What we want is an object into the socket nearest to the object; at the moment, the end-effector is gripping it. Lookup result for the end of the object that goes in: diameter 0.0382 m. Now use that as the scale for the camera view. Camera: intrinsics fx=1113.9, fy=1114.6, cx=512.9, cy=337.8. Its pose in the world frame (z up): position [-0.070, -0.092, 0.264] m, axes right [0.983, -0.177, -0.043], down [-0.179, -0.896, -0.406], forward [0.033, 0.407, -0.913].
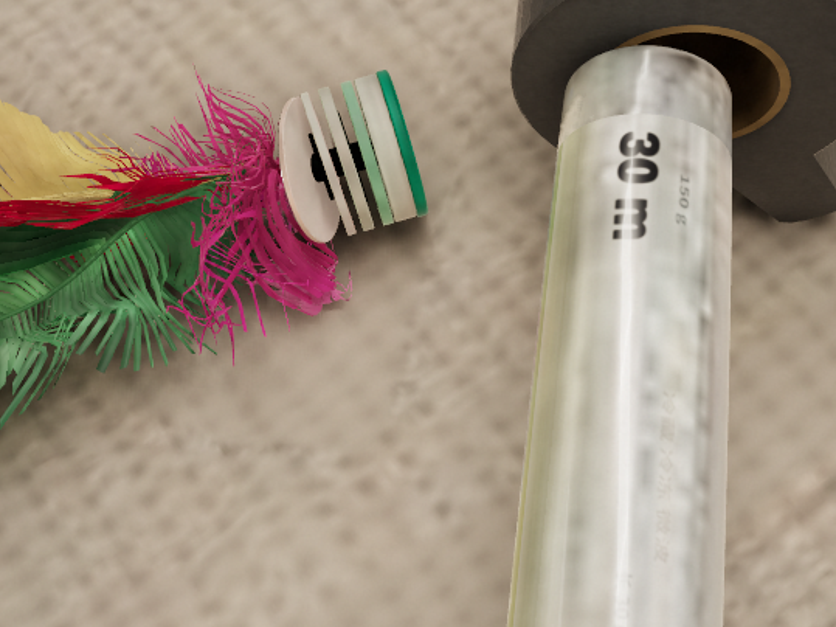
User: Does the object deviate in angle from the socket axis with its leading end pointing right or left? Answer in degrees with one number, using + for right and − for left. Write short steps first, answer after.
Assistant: Leading end at [647, 95]
50 mm back along its center line: [635, 296]
If it were straight, that would be at [639, 296]
The difference has a component of 4.7 px left
At about 4.91 px/mm, that's 4.7 / 4.91 = 1.0 mm
Its back end leans asin(1.0 / 50) = 1° that way, so its leading end points right
So: +1
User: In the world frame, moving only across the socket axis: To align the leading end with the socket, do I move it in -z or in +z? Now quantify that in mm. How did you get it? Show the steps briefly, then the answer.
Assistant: Move right ≈ 9.3 mm, along [0.96, -0.26, 0.07]
Move away from the camera ≈ 0.1 mm, along [0.06, -0.02, -1.00]
z: 9.3 × 0.07 + 0.1 × -1.0 = 0.6 mm
So: +z, 0.6 mm
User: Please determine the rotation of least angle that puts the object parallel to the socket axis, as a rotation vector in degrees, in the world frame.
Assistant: [0, 0, 1]
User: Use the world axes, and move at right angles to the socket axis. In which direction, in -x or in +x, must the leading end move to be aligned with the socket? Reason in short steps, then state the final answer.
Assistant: Move right ≈ 9.3 mm, along [0.96, -0.26, 0.07]
Move away from the camera ≈ 0.1 mm, along [0.06, -0.02, -1.00]
x: 9.3 × 0.96 + 0.1 × 0.06 = 8.9 mm
So: +x
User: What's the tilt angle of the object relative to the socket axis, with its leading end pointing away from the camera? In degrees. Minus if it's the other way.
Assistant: 0
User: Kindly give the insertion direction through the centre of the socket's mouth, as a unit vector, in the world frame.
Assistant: [0.26, 0.97, 0.00]
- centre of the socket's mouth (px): [690, 89]
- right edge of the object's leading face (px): [731, 96]
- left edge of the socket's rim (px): [602, 89]
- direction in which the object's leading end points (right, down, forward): [0.10, -0.91, 0.40]
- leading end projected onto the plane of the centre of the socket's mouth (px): [648, 89]
